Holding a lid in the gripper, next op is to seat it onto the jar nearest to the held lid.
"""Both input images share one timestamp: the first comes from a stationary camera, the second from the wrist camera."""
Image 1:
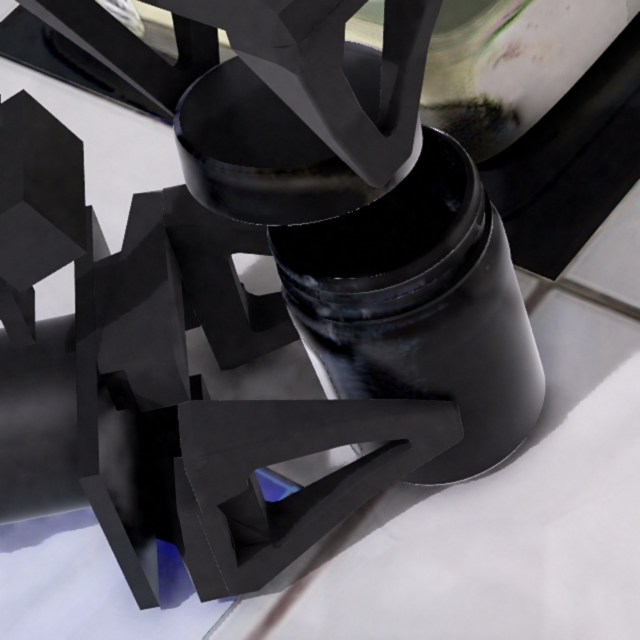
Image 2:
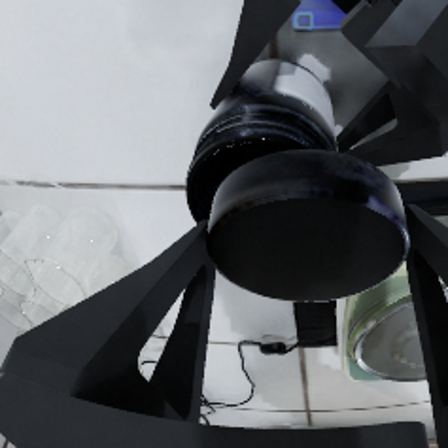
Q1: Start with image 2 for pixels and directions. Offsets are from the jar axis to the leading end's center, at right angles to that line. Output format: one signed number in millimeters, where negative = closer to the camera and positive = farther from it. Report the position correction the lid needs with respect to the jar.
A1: 5
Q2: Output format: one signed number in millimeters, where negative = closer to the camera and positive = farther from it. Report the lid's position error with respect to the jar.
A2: -5
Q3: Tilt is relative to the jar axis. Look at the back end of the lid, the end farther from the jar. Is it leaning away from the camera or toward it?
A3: Away
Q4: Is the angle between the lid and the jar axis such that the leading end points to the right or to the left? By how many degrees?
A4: Left, 3°
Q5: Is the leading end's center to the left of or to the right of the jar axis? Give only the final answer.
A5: Right
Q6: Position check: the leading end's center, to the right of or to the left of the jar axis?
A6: Right
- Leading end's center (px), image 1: [302, 153]
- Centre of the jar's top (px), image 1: [368, 196]
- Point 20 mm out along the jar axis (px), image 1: [349, 143]
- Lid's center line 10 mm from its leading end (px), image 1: [296, 121]
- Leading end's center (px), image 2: [307, 219]
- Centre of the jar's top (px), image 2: [259, 206]
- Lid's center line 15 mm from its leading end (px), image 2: [308, 256]
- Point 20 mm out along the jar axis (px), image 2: [252, 242]
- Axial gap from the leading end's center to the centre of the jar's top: 11 mm
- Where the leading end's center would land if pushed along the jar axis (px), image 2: [307, 200]
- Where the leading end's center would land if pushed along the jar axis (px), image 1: [313, 180]
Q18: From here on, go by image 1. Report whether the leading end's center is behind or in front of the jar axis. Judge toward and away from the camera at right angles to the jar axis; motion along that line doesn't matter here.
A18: Behind
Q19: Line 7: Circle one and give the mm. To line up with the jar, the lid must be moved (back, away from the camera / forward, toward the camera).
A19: Forward, toward the camera, 13 mm
